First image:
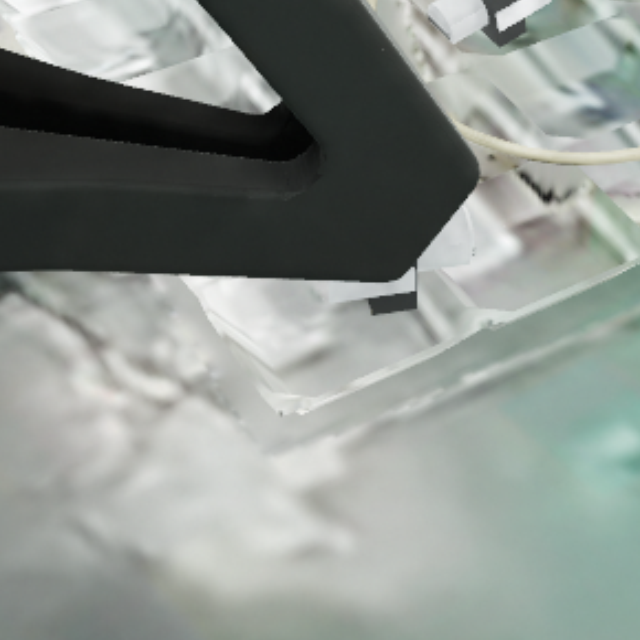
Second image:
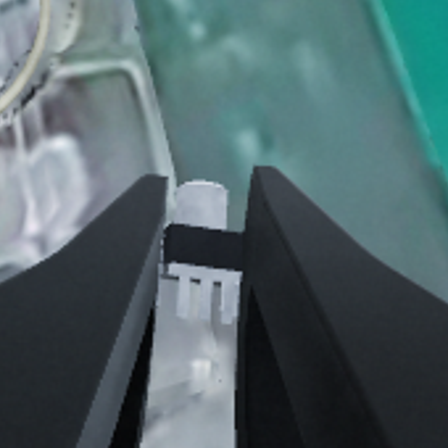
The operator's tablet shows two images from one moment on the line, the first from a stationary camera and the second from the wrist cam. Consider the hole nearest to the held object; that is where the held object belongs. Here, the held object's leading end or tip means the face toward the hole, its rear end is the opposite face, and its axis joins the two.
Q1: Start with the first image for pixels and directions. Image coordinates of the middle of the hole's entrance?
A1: (338, 310)
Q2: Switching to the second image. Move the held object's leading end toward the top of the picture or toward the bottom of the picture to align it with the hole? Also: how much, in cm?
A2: down, 0.39 cm
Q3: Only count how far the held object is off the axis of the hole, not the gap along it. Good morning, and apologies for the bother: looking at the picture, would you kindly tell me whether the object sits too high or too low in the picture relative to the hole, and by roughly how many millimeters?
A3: Too high, by 3.9 mm
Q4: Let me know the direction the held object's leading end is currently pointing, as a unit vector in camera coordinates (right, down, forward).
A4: [-0.27, 0.40, 0.87]
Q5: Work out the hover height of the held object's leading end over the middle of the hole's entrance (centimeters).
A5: 0.94 cm
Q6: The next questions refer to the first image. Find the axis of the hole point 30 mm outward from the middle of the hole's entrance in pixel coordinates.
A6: (332, 98)
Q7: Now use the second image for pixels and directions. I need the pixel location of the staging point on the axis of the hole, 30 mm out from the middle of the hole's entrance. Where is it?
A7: (196, 259)
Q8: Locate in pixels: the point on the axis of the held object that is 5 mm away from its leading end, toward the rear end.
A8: (198, 255)
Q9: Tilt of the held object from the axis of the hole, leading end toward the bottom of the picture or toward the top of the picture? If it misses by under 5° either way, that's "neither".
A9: neither
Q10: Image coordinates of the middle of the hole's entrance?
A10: (131, 305)
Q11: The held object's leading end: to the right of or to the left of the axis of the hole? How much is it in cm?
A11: right, 0.48 cm
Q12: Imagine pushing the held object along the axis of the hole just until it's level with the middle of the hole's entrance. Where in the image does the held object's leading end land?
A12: (168, 277)
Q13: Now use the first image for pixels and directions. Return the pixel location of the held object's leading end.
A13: (385, 277)
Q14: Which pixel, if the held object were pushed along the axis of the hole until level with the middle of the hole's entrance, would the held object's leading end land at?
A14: (385, 336)
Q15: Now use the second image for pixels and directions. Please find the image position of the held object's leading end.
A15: (187, 263)
